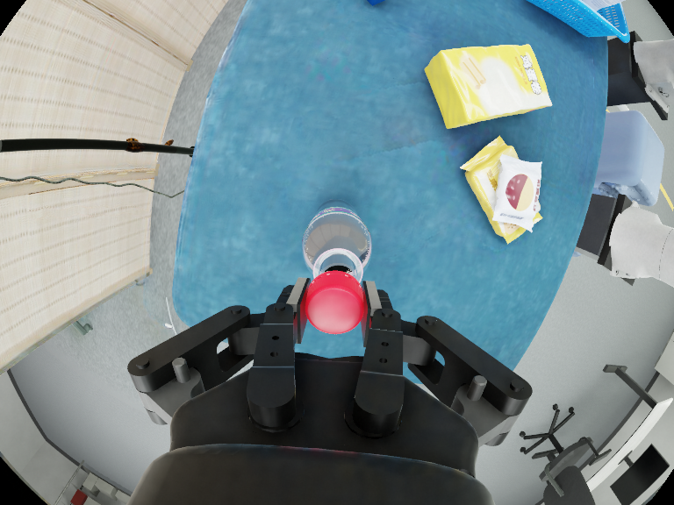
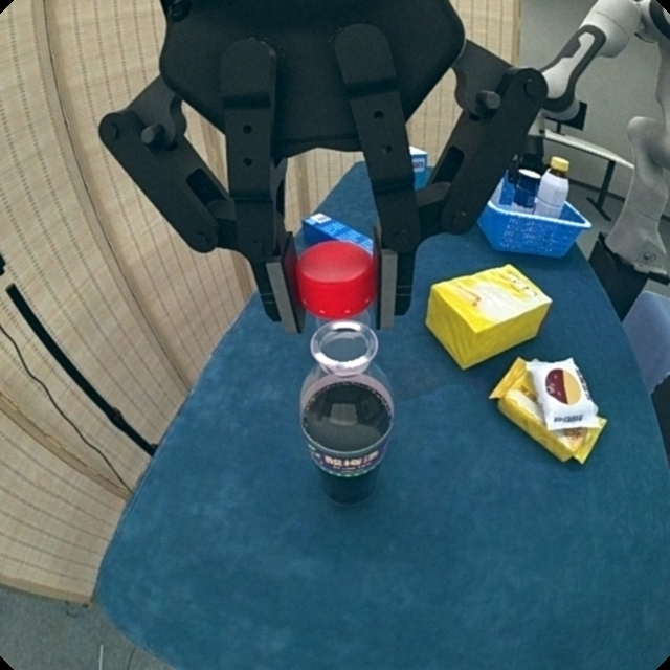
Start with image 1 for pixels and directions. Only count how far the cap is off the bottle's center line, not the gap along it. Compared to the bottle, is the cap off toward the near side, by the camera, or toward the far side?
Toward the far side, 1 mm.
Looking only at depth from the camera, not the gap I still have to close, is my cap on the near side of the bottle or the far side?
It's on the far side.
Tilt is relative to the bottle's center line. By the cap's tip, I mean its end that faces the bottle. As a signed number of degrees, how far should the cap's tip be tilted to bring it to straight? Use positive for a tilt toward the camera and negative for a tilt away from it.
-4°
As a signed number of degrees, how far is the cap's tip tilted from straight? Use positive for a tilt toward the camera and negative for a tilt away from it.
+4°
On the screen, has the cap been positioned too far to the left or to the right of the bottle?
It has been positioned too far to the left.
